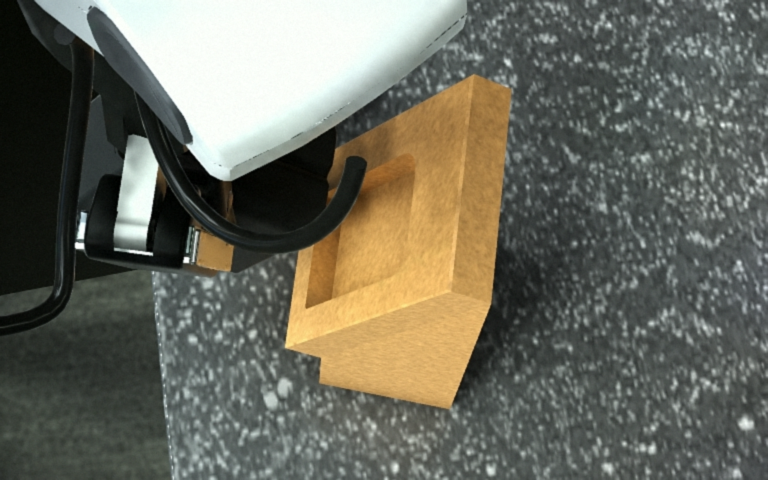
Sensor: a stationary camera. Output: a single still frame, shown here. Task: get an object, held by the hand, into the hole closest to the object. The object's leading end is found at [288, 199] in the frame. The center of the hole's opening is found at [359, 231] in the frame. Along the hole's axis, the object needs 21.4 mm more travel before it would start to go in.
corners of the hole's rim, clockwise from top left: [320, 195], [418, 146], [403, 272], [304, 309]
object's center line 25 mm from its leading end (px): [223, 176]
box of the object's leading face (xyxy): [238, 117, 342, 275]
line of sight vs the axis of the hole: 63 degrees
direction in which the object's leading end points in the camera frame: [0.84, 0.29, 0.45]
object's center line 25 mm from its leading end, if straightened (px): [224, 177]
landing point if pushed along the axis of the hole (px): [341, 216]
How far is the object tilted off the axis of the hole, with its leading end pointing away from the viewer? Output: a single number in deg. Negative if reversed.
-1
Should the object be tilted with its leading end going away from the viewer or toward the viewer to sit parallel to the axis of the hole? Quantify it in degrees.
1 degree away
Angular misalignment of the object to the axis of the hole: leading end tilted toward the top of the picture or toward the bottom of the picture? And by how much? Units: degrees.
1 degree down
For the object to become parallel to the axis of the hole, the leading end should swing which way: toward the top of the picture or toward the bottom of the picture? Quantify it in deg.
1 degree up
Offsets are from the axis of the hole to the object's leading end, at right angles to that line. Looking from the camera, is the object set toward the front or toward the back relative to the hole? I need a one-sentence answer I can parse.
It is set toward the back.
